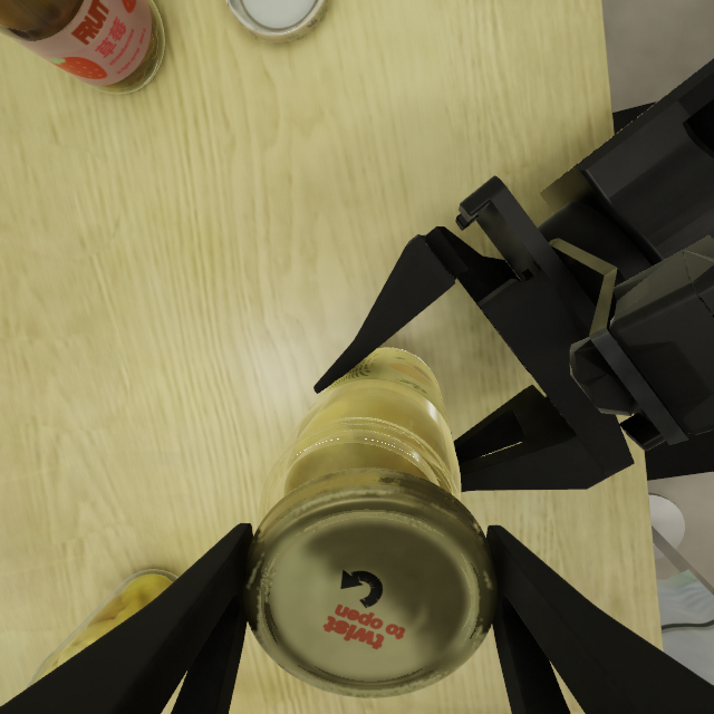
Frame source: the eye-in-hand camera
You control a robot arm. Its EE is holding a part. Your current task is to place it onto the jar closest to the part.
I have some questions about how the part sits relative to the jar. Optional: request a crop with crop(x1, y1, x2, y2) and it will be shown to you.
crop(190, 304, 600, 714)
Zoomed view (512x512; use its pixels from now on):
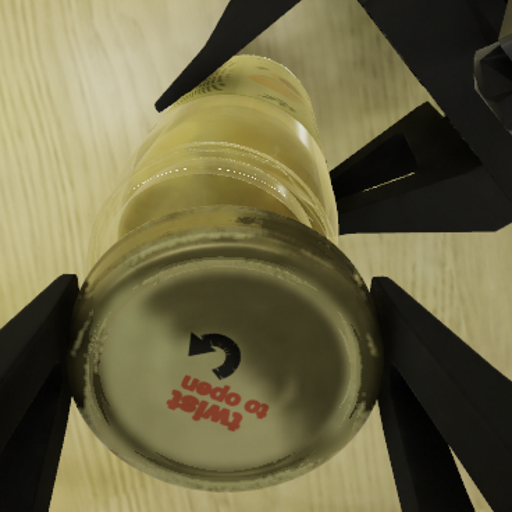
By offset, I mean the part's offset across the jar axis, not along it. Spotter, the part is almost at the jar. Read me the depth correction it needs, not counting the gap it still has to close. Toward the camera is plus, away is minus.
+5.6 mm
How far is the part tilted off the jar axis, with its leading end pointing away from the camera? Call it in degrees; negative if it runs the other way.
-5
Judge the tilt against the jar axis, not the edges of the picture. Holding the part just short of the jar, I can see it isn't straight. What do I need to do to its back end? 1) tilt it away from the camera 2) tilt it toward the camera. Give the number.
2
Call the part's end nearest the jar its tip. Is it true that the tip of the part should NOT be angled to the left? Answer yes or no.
yes
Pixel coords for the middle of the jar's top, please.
[207, 285]
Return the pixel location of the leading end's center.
[223, 339]
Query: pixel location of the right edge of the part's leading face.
[372, 360]
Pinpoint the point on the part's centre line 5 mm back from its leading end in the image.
[224, 360]
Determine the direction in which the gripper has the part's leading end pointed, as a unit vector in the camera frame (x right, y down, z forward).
[0.01, -0.26, 0.96]
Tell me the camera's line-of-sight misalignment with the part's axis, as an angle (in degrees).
42 deg
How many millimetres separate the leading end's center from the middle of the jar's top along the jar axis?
7.0 mm
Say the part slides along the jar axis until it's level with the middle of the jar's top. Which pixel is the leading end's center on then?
[227, 316]
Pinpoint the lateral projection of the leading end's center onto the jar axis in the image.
[202, 306]
